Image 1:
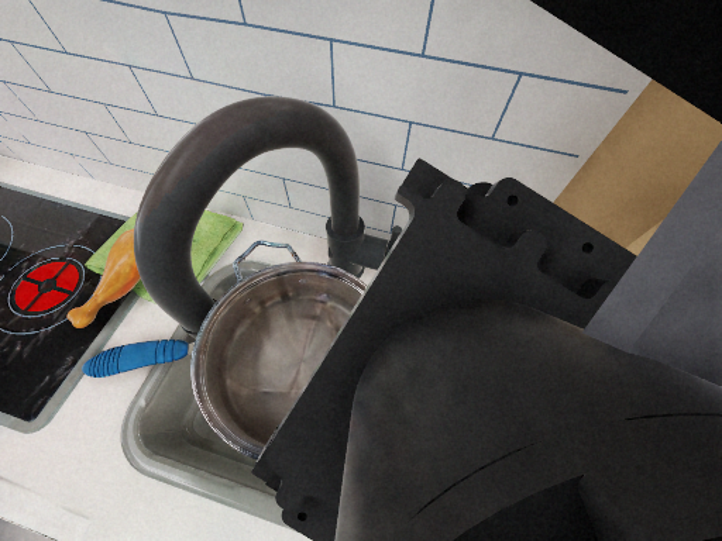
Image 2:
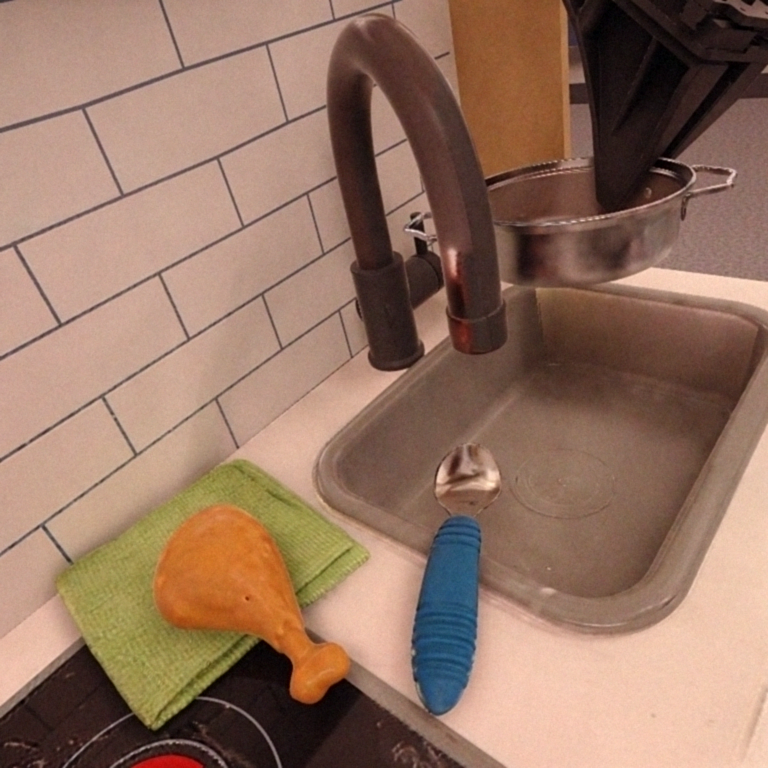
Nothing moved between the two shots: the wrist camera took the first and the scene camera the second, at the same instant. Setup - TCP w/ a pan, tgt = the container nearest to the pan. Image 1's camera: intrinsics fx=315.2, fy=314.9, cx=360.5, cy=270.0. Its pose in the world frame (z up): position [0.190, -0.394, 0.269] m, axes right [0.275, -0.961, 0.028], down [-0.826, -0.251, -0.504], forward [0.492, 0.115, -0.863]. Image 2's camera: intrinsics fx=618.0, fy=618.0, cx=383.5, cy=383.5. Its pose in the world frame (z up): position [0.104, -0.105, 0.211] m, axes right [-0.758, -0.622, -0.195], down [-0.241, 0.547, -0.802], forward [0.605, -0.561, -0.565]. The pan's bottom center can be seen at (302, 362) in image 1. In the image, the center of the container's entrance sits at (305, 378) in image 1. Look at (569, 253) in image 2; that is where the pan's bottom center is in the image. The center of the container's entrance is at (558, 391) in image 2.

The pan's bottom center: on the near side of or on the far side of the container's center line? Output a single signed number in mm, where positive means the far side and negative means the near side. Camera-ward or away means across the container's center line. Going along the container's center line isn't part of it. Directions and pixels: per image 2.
7
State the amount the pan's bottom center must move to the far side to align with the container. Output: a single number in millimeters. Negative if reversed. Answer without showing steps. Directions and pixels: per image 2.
-7
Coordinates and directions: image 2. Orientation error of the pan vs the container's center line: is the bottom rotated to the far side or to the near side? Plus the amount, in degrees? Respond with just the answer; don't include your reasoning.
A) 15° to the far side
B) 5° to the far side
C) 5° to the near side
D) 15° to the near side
C
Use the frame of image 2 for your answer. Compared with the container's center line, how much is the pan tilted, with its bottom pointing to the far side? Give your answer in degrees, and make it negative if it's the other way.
-5
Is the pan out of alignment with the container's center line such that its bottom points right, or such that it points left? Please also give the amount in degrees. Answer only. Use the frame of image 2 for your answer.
0°
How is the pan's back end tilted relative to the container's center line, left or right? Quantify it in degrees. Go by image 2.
0°
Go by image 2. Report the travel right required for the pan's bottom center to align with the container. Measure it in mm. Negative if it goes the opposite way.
-8
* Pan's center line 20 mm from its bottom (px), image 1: (300, 352)
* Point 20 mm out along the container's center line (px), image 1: (301, 372)
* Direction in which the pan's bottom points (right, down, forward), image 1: [-0.11, 0.52, 0.85]
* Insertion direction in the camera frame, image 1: [-0.03, 0.50, 0.86]
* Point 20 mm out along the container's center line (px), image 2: (557, 360)
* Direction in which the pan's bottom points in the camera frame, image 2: [0.18, 0.85, 0.50]
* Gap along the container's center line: 75 mm
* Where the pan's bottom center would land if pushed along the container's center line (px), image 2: (573, 383)
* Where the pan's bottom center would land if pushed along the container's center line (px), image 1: (314, 386)
